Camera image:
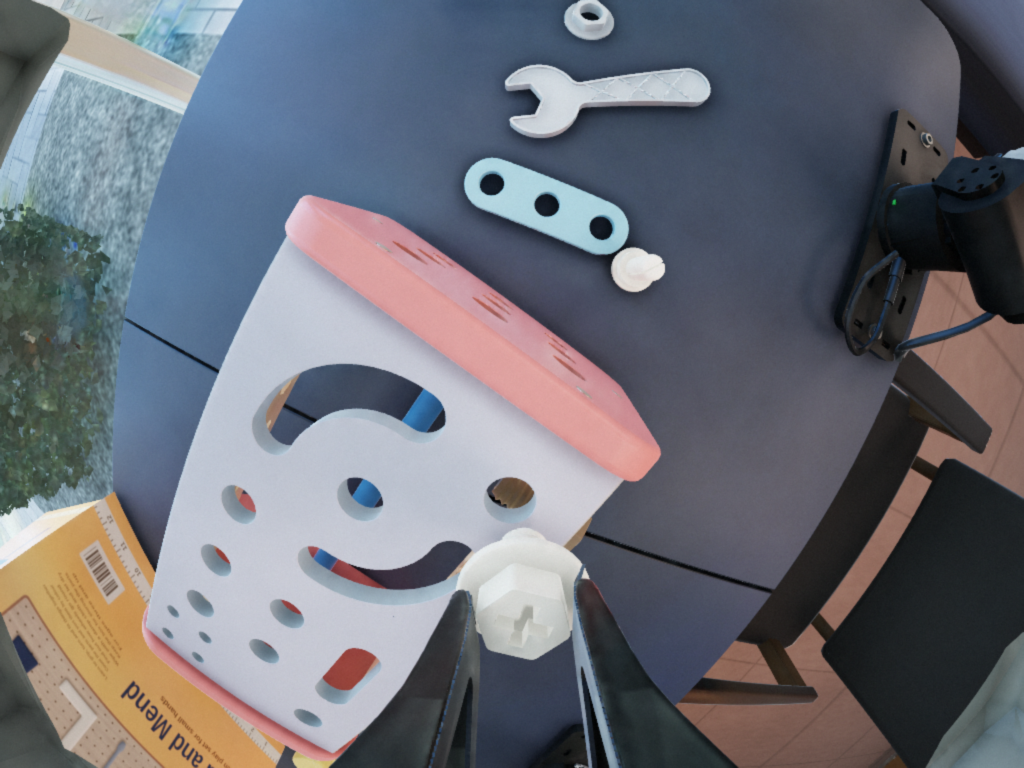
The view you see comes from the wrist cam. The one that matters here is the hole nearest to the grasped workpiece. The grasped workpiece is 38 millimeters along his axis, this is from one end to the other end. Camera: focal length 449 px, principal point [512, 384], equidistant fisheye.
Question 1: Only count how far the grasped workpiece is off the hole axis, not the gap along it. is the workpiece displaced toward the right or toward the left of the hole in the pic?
toward the right
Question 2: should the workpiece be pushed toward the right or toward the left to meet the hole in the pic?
toward the left
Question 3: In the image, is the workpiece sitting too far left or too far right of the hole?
Right
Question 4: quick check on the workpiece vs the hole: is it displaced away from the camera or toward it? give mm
away from the camera, 12 mm
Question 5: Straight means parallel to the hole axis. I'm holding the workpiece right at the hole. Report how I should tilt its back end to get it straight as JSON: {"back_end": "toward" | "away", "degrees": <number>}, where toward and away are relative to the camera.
{"back_end": "away", "degrees": 3.3}
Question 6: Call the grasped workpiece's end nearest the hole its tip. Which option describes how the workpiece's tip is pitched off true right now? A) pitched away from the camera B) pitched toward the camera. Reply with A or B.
A
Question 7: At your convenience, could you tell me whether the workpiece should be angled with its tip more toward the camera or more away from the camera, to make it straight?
Toward
